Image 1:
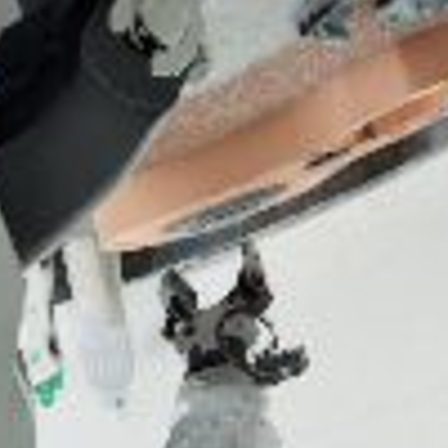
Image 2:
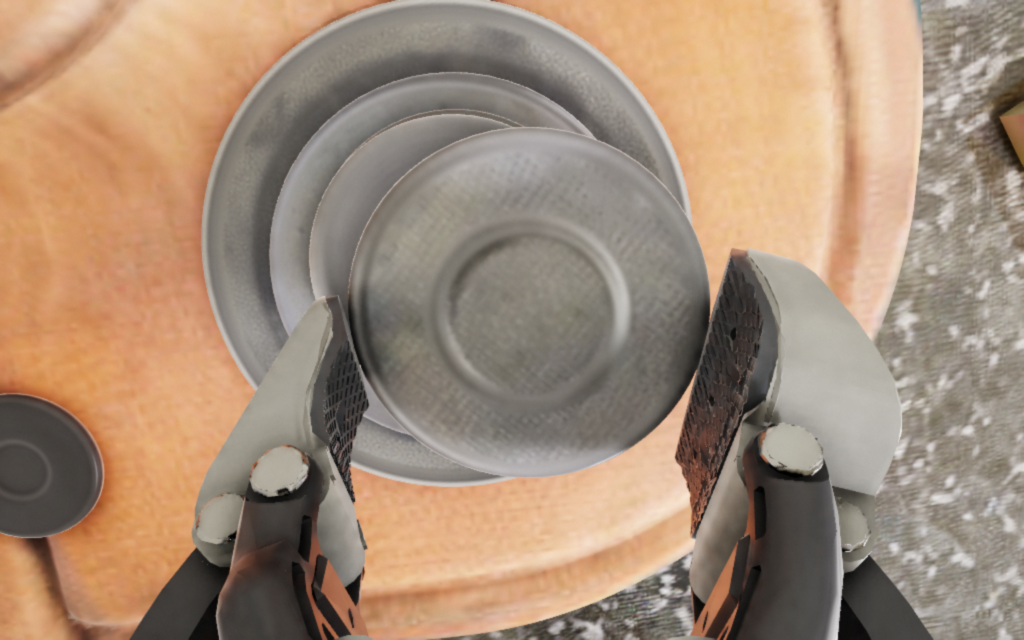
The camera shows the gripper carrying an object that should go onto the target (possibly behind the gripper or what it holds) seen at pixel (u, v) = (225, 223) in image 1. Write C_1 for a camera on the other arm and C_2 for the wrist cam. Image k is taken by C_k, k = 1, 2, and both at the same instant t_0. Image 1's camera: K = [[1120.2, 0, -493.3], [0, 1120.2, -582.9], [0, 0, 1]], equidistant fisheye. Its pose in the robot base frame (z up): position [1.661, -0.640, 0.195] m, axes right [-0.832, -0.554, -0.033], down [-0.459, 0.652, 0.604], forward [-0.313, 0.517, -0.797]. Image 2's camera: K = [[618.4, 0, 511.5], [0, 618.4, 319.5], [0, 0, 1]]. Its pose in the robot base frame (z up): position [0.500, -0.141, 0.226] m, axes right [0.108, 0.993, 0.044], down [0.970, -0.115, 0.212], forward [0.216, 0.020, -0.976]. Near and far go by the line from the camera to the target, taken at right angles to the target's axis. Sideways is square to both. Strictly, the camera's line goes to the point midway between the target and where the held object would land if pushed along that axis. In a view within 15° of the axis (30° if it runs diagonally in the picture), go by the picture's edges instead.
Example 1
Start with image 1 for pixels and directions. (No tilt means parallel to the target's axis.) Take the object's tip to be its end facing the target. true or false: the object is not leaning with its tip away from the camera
false

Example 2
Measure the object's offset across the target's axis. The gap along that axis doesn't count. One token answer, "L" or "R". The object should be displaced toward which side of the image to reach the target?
R

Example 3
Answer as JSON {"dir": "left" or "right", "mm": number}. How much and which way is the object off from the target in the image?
{"dir": "left", "mm": 17.1}

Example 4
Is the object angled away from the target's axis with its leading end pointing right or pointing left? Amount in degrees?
left, 3.1°

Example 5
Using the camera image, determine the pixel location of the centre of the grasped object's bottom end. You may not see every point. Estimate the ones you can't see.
[214, 257]

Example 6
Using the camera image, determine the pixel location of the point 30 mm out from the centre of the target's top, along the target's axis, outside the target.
[231, 250]

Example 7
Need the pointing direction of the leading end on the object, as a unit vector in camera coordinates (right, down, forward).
[0.03, -0.52, 0.85]

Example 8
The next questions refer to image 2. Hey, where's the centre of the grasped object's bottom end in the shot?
[527, 314]

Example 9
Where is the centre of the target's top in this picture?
[456, 267]

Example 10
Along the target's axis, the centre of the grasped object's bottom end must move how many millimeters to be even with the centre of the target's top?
30.7 mm

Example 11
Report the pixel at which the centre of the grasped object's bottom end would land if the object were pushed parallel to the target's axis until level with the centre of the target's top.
[519, 290]

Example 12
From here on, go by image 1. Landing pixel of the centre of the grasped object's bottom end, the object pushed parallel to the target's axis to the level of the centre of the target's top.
[208, 229]

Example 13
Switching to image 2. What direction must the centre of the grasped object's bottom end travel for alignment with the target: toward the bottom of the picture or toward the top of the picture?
up

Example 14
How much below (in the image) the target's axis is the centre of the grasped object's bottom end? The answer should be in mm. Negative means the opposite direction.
5.9
